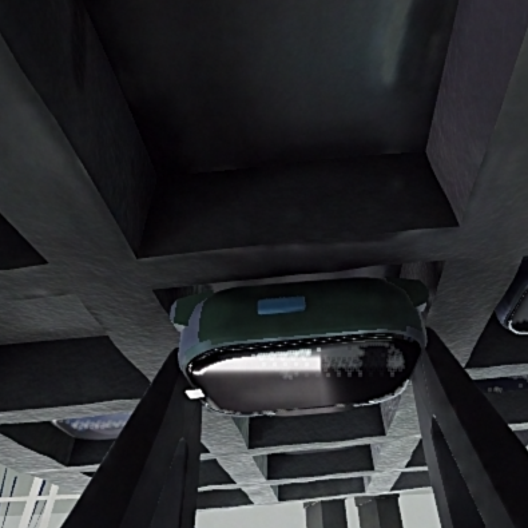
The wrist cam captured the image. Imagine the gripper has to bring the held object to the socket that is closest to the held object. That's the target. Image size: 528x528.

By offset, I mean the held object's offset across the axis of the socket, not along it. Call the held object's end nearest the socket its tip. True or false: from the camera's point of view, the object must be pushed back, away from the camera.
True

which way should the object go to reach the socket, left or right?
right
